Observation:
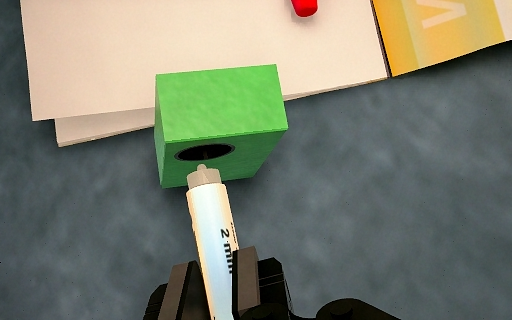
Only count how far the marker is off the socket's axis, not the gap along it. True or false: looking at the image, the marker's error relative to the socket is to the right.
False

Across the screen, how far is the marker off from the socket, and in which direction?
1.9 mm to the left

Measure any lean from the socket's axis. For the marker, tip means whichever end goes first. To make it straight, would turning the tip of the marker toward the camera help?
Yes

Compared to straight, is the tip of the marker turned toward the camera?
No

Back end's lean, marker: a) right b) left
a

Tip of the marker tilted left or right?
Left

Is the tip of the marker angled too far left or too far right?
Too far left
